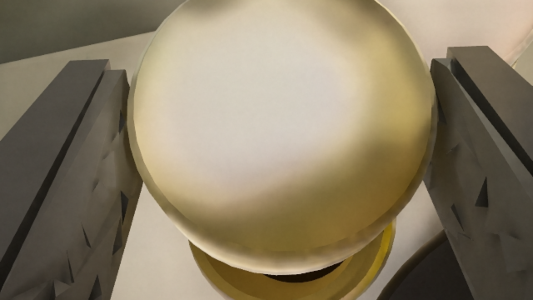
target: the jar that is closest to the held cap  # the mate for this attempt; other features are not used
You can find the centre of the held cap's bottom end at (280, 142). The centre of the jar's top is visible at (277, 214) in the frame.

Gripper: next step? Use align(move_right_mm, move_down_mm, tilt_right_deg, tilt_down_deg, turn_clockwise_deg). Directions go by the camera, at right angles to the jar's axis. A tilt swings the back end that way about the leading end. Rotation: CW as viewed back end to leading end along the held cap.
align(-1.7, 8.7, -8, 9, 0)
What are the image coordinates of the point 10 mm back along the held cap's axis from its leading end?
(281, 115)
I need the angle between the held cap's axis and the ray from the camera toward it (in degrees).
16°
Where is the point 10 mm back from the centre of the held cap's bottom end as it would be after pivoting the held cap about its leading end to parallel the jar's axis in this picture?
(268, 130)
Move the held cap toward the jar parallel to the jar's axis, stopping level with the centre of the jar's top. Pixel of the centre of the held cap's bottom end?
(289, 152)
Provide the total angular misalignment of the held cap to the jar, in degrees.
12°
